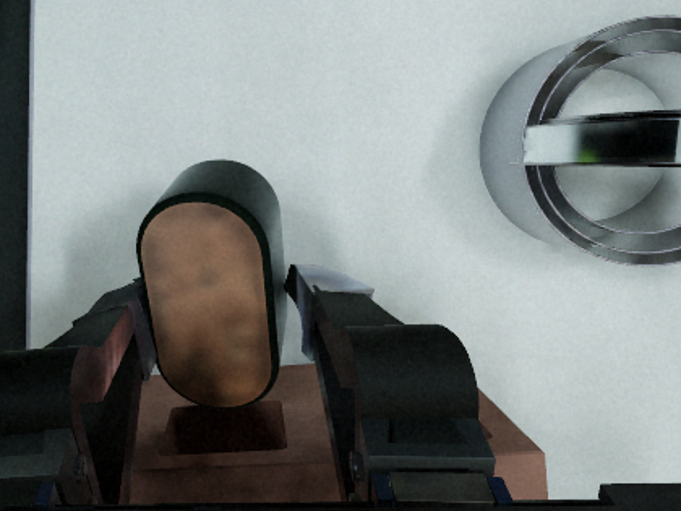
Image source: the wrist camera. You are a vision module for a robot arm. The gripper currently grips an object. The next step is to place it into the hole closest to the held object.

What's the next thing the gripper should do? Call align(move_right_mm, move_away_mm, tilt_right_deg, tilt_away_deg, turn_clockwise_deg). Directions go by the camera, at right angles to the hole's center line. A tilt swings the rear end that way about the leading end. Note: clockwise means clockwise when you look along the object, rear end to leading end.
align(-3.7, 0.1, 0, 16, -10)
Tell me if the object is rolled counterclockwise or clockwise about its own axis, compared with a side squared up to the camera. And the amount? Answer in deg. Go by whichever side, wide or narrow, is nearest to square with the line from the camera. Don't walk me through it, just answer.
clockwise, 14°
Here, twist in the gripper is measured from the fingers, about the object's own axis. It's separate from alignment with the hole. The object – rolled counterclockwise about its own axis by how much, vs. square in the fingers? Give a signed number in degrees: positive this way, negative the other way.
-10
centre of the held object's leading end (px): (229, 377)
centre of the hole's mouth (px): (223, 426)
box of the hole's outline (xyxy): [157, 400, 287, 456]
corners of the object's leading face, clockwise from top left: (215, 347), (260, 348), (246, 413), (194, 410)
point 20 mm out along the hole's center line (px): (216, 366)
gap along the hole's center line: 16.0 mm
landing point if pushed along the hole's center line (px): (235, 425)
